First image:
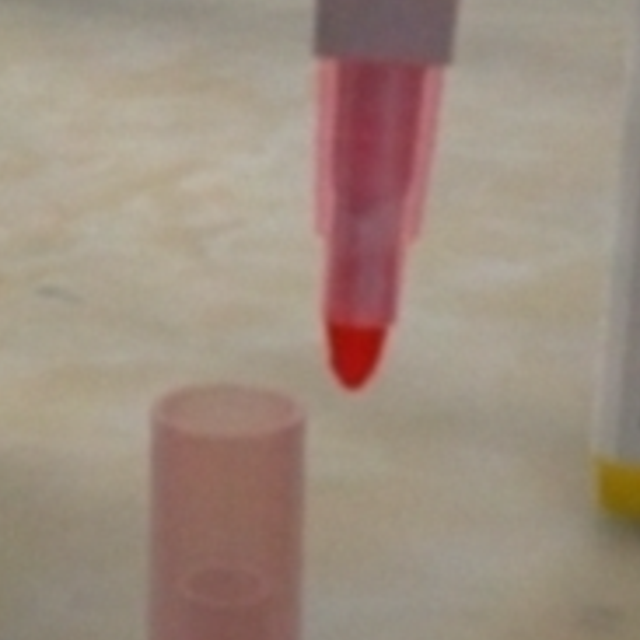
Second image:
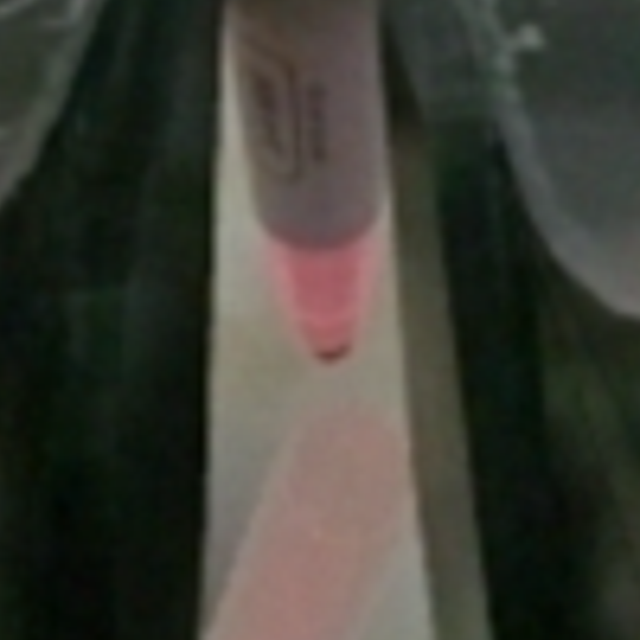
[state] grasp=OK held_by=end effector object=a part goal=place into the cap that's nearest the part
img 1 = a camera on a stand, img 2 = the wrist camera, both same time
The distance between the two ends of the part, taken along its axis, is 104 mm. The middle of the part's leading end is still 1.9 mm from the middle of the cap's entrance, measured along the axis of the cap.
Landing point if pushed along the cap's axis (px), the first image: x=350, y=413
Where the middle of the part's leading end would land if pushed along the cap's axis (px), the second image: x=325, y=363
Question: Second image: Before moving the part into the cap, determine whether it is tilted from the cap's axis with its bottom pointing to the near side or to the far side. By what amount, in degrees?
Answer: 5° to the far side
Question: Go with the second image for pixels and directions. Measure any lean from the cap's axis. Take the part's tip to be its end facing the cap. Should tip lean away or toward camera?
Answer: toward
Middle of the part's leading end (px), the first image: x=351, y=391
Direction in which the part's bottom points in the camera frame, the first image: [-0.08, 0.99, 0.15]
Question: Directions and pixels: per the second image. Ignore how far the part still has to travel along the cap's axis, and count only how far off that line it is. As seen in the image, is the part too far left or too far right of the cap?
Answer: Too far left
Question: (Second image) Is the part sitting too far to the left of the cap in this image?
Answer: Yes
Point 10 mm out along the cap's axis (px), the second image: x=373, y=417
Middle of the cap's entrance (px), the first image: x=228, y=407
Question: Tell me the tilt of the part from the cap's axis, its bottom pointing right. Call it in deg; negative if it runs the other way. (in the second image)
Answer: 11
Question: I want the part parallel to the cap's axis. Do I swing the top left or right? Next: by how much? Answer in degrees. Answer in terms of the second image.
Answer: 11° right
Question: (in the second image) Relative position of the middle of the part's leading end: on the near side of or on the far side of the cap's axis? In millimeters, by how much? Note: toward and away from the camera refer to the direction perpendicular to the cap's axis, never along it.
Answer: 8.3 mm to the far side
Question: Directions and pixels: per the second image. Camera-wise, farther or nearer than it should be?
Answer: Farther
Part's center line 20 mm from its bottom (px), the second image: x=321, y=233
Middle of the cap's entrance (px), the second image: x=350, y=472
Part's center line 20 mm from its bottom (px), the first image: x=373, y=141
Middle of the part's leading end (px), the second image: x=329, y=353
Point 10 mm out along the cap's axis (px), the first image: x=231, y=289
